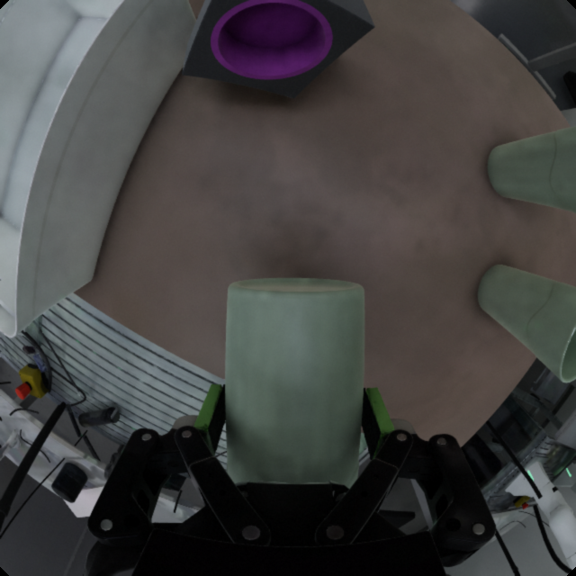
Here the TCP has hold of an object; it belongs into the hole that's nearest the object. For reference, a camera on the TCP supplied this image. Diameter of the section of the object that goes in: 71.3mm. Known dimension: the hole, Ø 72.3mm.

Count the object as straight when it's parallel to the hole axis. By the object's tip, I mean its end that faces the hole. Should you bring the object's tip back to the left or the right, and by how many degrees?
The left, 4°

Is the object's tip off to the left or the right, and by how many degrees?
The right, 4°

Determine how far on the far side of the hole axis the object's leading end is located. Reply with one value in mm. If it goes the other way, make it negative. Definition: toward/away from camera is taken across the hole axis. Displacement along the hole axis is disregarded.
0

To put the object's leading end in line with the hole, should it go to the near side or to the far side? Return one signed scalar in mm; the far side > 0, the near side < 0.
0

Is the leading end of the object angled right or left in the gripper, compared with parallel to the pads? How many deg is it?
0°

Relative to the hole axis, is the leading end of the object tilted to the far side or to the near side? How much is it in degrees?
7° to the near side

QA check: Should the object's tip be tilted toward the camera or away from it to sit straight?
The tip should be tilted 7° away from the camera.
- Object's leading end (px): (296, 282)
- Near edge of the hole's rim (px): (268, 2)
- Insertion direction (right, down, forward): [-0.06, -1.00, -0.01]
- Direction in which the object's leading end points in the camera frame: [0.01, -0.99, -0.13]
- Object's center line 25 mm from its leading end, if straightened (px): (299, 333)
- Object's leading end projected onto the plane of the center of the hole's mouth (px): (278, 43)
